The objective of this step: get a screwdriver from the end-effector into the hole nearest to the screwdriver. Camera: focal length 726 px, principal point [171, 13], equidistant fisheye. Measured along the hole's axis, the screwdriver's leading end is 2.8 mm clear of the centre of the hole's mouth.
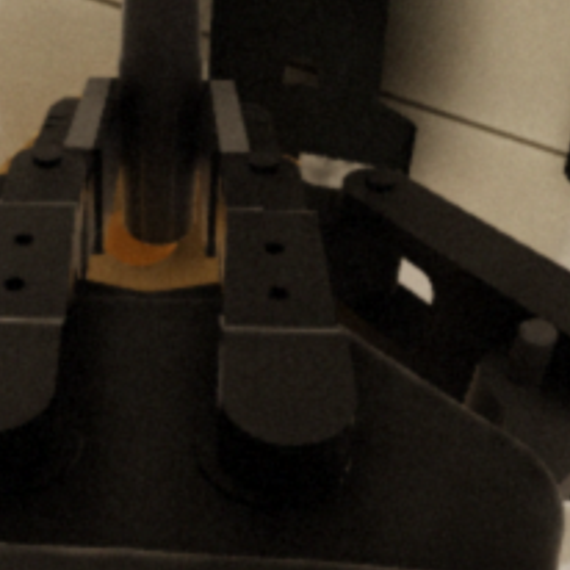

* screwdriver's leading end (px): [158, 227]
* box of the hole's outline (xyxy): [101, 206, 177, 265]
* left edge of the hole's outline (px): [101, 233]
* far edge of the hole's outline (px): [140, 206]
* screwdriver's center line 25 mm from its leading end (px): [159, 147]
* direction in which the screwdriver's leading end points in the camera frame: [-0.02, 0.89, 0.46]
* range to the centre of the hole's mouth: 18.2 cm
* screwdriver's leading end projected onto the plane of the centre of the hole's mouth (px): [158, 234]
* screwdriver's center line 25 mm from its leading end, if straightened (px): [161, 156]
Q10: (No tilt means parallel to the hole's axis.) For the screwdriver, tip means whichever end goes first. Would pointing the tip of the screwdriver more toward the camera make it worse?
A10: Yes
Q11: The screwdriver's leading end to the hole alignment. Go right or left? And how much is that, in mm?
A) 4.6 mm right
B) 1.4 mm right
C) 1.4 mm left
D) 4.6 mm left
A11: D
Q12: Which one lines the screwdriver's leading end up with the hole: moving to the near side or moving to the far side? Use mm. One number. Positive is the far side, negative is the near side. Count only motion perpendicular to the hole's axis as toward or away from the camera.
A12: -0.4
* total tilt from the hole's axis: 7 deg
